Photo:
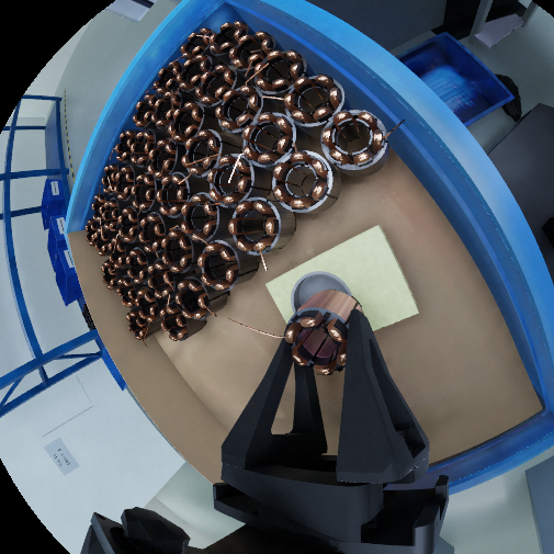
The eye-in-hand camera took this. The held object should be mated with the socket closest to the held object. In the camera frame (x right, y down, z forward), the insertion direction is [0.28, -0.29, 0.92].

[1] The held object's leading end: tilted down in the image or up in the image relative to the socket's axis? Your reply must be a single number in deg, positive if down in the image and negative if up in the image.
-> -6
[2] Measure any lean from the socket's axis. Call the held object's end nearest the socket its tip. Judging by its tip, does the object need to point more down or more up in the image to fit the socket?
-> down
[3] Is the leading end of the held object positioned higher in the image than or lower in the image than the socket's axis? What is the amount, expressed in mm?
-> 2 mm lower
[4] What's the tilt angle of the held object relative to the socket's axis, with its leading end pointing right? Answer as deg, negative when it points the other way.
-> 3
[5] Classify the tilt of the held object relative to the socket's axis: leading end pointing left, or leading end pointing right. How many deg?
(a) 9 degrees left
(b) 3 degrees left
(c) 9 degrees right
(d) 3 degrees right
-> d
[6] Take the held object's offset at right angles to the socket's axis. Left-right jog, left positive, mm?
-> 14 mm
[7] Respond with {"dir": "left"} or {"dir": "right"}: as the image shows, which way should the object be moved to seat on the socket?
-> {"dir": "left"}
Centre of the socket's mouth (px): (321, 303)
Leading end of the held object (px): (336, 316)
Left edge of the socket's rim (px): (293, 300)
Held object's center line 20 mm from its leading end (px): (325, 333)
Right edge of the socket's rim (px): (350, 306)
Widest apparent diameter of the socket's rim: 60 px
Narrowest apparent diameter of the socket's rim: 54 px
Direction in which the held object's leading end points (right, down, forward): [0.33, -0.37, 0.87]
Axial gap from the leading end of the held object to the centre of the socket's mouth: 15 mm
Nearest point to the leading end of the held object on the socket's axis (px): (314, 311)
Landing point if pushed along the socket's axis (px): (341, 308)
